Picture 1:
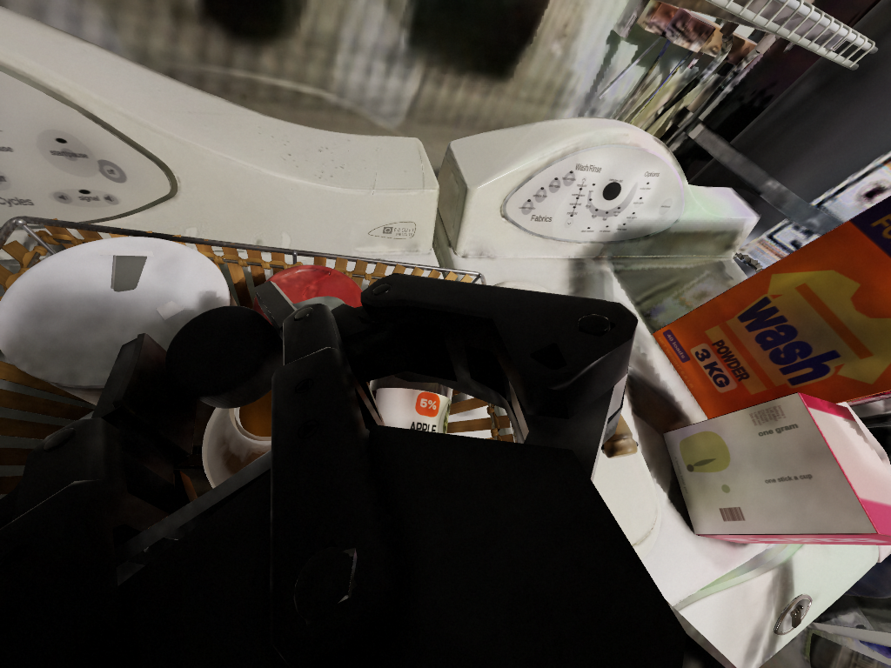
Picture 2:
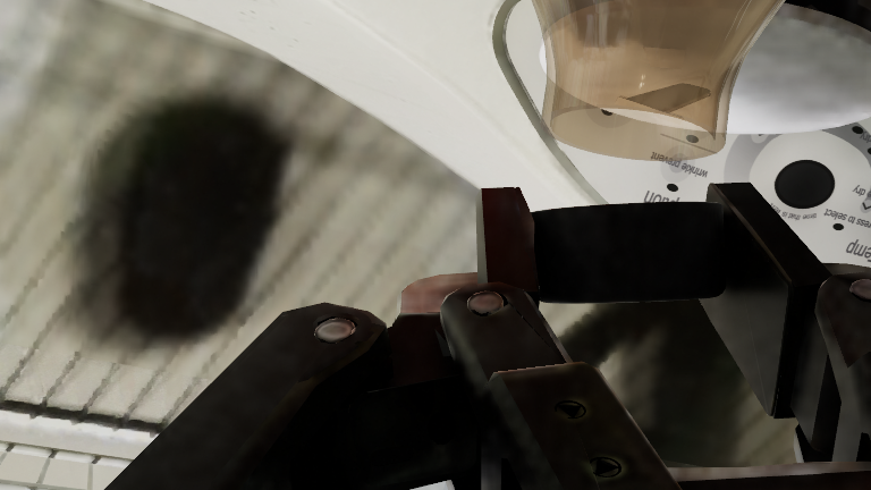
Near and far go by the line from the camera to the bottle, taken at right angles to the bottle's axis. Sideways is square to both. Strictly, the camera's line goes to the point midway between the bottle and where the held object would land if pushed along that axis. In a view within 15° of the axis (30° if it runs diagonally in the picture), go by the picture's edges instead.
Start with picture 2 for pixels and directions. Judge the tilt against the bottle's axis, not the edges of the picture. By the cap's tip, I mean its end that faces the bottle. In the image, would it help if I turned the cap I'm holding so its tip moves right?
Yes

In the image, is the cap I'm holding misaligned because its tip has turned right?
No

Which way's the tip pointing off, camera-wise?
Toward the camera.

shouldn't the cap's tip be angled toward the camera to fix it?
no

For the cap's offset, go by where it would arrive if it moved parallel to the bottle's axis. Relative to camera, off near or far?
Far

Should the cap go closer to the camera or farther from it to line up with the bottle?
Closer
